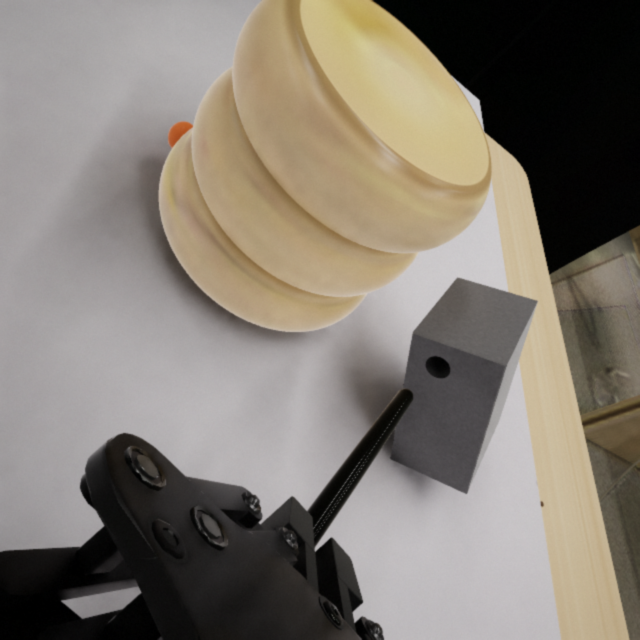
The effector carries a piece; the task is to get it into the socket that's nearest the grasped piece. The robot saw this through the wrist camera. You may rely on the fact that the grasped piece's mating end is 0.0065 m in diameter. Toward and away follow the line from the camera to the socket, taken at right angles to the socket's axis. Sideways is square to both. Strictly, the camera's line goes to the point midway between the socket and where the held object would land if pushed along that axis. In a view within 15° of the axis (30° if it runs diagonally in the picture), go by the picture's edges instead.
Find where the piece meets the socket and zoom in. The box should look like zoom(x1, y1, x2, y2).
zoom(360, 310, 500, 450)
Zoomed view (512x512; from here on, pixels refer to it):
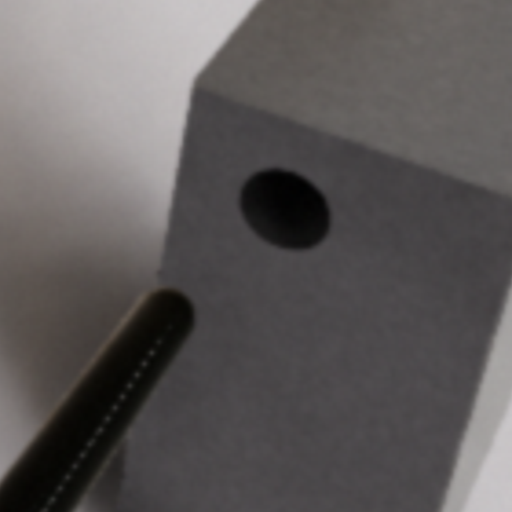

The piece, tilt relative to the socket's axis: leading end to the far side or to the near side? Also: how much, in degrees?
0 degrees

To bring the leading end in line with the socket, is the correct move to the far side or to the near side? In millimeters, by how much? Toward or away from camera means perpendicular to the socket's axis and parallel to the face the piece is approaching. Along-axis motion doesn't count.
far side, 3.8 mm
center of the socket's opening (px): [284, 210]
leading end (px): [177, 301]
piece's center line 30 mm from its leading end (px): [34, 502]
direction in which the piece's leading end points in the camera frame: [0.51, -0.44, 0.74]
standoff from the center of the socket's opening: 25.0 mm
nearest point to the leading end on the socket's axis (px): [192, 347]
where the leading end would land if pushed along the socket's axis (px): [271, 166]
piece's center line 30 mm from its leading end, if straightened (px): [34, 504]
